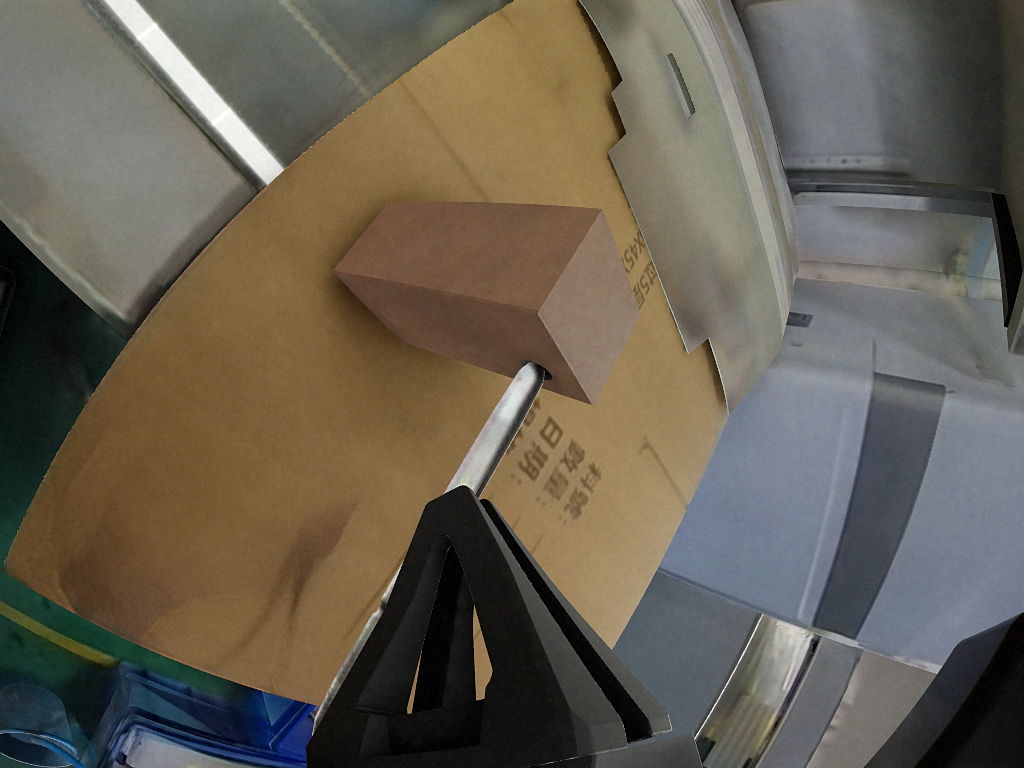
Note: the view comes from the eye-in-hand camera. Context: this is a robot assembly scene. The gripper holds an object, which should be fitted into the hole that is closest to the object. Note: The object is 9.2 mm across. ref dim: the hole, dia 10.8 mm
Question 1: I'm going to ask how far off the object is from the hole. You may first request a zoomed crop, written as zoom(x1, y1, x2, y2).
zoom(440, 300, 600, 460)
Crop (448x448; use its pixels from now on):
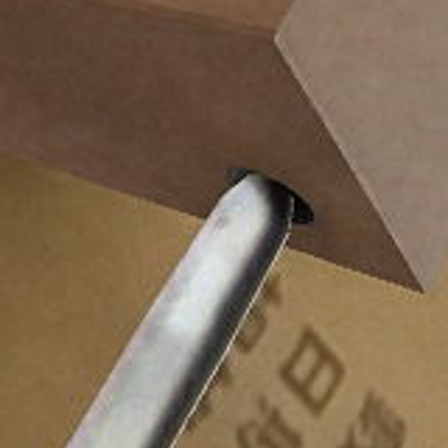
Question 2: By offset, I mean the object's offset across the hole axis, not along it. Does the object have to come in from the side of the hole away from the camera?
No
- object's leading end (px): (272, 186)
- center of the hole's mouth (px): (272, 196)
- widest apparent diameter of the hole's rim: 95 px
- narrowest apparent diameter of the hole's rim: 31 px
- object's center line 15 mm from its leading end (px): (205, 300)
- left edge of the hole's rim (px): (231, 172)
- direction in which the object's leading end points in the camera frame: [0.49, -0.82, 0.30]
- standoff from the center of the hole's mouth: 1.5 mm
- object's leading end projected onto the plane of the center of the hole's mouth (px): (279, 175)
